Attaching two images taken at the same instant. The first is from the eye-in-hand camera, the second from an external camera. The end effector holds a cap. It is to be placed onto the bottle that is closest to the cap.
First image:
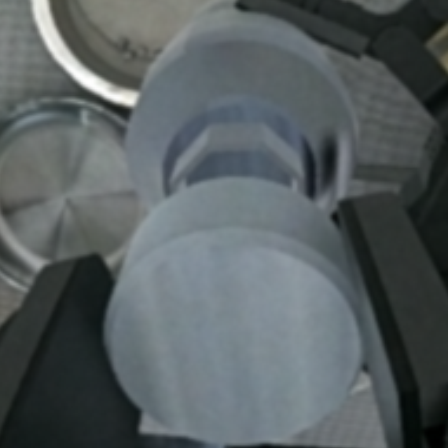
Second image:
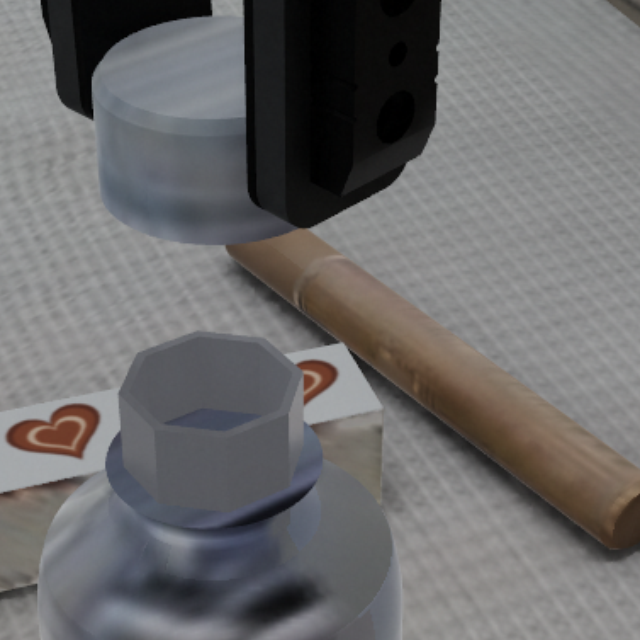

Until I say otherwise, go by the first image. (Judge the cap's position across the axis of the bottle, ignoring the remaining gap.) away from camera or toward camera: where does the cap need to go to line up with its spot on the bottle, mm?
away from camera, 2.3 mm
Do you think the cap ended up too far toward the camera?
Yes
